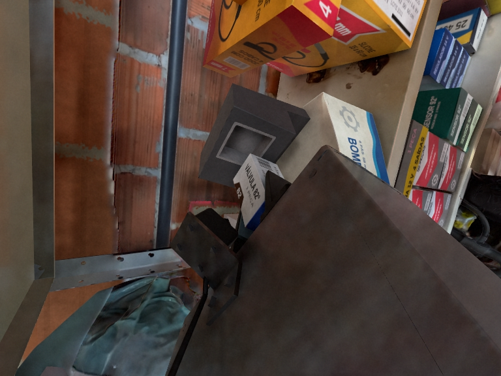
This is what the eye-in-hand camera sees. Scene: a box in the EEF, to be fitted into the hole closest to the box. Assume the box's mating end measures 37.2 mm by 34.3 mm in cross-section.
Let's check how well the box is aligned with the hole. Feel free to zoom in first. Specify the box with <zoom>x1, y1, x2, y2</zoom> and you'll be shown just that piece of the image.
<zoom>170, 90, 320, 240</zoom>
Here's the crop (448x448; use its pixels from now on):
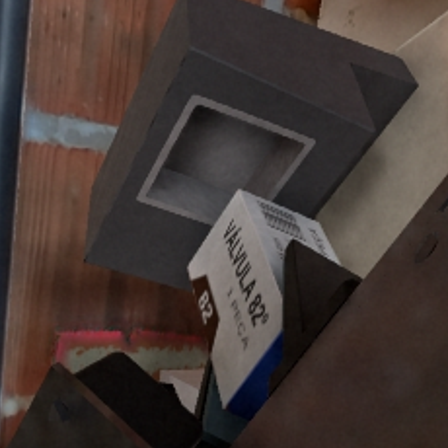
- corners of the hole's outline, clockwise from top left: (197, 99), (305, 144), (244, 230), (145, 196)

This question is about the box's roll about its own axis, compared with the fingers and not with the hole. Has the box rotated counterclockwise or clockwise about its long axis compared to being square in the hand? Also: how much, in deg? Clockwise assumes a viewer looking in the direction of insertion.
1° clockwise

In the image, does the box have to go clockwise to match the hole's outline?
No.

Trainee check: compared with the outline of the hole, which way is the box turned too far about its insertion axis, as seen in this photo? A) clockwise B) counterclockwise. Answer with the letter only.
A
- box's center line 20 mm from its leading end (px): (264, 276)
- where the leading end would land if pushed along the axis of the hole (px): (250, 229)
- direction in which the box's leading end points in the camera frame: [-0.18, -0.59, 0.79]

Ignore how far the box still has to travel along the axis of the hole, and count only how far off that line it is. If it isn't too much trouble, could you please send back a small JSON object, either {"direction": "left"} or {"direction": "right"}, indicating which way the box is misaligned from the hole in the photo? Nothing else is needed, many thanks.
{"direction": "right"}

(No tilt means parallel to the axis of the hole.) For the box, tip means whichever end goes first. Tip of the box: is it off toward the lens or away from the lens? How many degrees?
Away from the lens, 12°

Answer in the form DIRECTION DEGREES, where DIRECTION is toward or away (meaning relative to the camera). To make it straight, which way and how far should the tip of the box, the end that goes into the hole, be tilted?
toward 12
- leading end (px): (253, 244)

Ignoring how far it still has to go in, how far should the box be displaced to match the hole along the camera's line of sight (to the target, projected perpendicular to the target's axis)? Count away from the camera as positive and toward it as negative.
-28.1 mm

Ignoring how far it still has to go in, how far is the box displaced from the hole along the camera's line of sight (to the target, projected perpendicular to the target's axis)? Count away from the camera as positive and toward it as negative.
+28.1 mm
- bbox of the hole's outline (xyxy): [145, 99, 305, 230]

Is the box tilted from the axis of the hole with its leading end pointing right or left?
left
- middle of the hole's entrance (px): (223, 171)
